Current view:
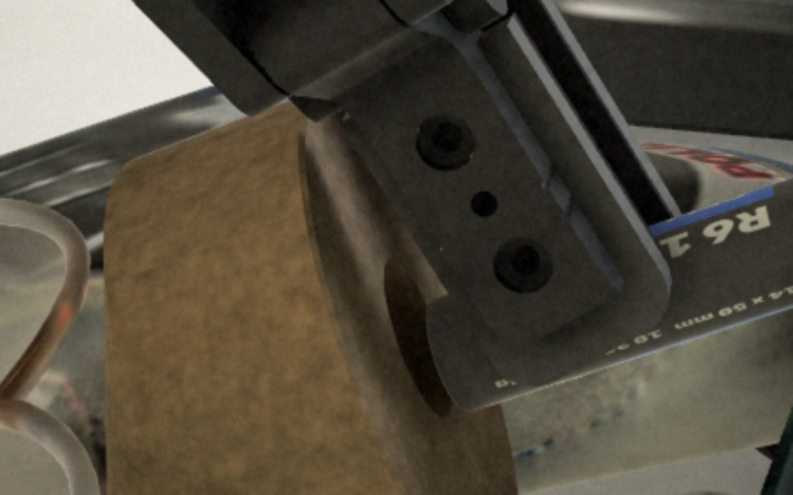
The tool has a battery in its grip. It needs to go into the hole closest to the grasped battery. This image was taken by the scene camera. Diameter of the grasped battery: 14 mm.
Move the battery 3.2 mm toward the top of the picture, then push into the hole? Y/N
Yes. It's already straight, so go ahead.
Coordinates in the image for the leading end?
[440, 359]
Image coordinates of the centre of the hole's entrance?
[418, 338]
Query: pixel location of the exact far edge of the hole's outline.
[437, 331]
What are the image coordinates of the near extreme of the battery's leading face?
[425, 364]
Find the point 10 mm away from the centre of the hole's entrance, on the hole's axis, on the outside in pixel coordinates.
[495, 310]
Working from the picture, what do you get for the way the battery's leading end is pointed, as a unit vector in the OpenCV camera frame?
[-0.92, 0.32, 0.23]
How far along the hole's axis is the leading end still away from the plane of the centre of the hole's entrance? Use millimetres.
2.1 mm
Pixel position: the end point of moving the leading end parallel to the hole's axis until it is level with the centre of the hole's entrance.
[424, 365]
